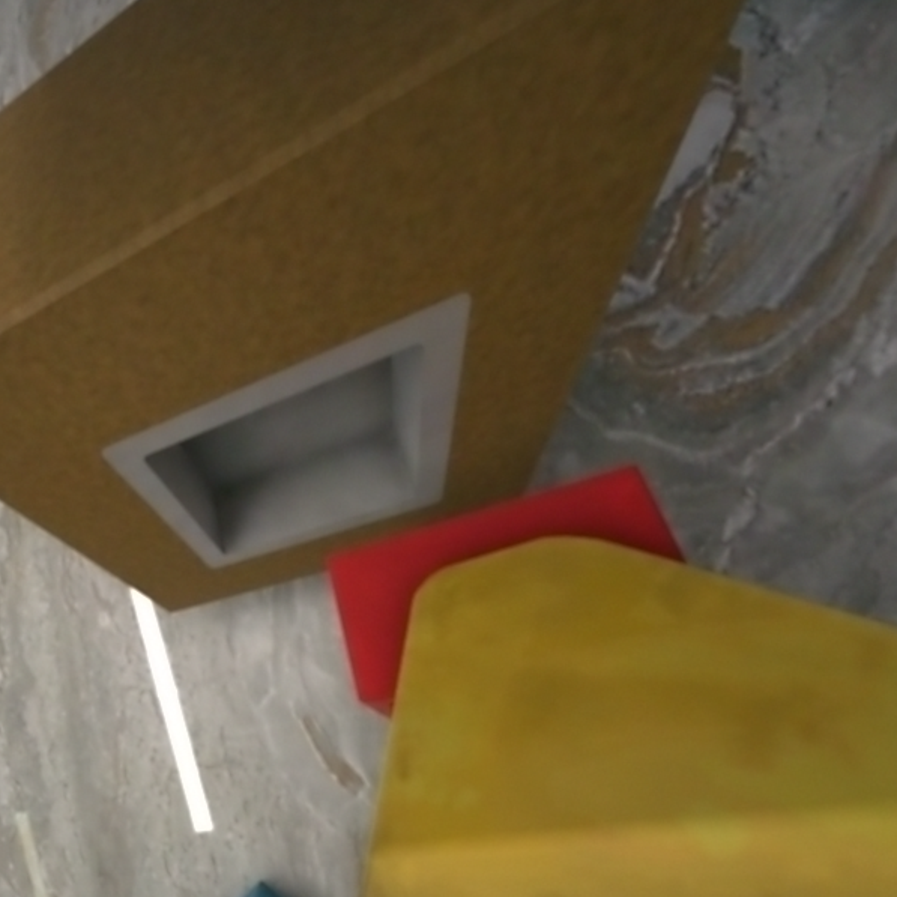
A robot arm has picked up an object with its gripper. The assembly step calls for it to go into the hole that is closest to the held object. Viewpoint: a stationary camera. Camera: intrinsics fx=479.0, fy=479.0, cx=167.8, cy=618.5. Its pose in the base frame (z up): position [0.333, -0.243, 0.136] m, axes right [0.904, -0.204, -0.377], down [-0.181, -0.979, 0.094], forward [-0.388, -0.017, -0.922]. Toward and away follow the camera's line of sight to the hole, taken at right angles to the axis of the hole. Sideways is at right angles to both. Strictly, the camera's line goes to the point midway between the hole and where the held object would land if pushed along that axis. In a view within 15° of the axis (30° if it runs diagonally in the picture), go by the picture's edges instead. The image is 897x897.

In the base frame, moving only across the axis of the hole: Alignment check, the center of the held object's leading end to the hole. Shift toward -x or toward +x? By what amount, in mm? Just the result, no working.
18.9 mm -x
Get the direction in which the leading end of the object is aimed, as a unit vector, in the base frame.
[-0.05, 0.93, -0.36]
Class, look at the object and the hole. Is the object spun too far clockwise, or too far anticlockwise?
anticlockwise
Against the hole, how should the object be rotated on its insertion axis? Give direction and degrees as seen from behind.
Clockwise 5°
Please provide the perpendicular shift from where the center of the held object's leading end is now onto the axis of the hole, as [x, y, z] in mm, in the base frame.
[-18.9, 1.7, 7.5]
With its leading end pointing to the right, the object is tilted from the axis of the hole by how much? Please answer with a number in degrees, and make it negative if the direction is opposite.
1
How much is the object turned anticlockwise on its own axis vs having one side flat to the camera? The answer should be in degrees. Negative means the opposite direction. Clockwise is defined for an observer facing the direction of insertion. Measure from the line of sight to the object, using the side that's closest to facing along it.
-5
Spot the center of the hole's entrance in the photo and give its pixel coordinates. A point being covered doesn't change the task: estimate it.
(294, 479)
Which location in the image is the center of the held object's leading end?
(461, 562)
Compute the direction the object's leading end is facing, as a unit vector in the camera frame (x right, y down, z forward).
[-0.09, -0.94, 0.34]
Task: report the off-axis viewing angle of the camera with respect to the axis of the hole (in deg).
57
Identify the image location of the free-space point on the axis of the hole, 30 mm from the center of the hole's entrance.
(339, 665)
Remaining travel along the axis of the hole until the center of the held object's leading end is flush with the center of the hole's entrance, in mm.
17.2 mm
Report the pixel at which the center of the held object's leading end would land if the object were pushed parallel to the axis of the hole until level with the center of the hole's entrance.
(426, 463)
